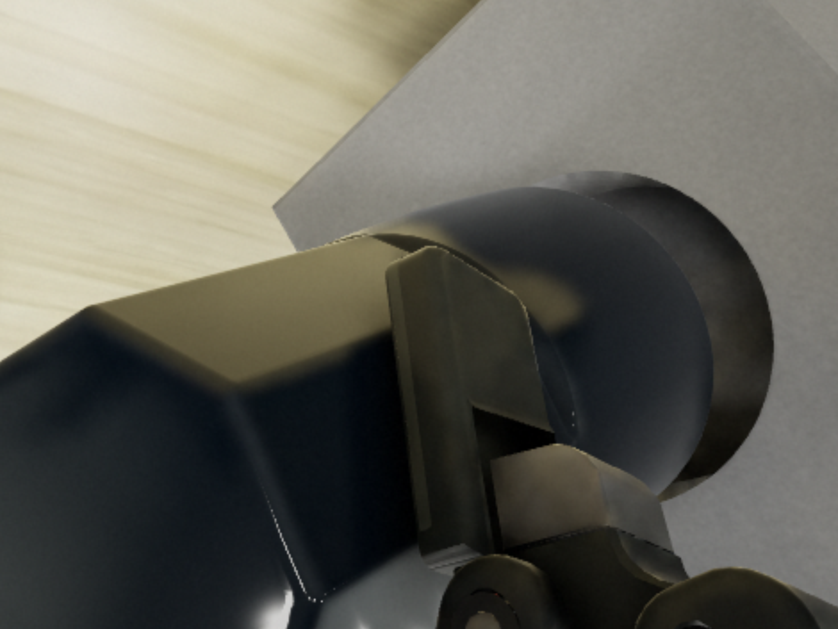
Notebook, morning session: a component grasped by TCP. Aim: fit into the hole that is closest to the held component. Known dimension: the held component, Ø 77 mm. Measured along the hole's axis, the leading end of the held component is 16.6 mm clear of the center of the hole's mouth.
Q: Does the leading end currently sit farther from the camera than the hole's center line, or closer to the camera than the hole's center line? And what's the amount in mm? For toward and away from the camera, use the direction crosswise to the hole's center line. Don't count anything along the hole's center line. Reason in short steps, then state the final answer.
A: Leading end at (529, 357), hole at (587, 337)
Gap along the axis ≈ 16.6 mm
Pushed straight in, it lands at (557, 354)
Its miss has a component of 31.4 px farther from the camera
Scale that way ≈ 4.08 px/mm
Offset = 31.4 / 4.08 = 7.7 mm
Final answer: Farther, 7.7 mm
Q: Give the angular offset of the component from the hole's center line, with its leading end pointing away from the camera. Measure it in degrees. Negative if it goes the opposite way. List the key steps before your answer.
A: Leading end at (529, 357)
50 mm back along its center line: (432, 403)
If it were straight, that would be at (418, 371)
The difference has a component of 9.3 px closer to the camera
At about 4.82 px/mm, that's 9.3 / 4.82 = 1.9 mm
Its back end leans asin(1.9 / 50) = 2° that way, so its leading end points farther from the camera
Final answer: +2
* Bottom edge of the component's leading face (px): (561, 527)
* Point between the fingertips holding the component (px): (277, 341)
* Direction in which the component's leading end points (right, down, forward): [0.56, -0.07, 0.83]
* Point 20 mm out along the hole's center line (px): (554, 341)
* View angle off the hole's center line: 20 degrees
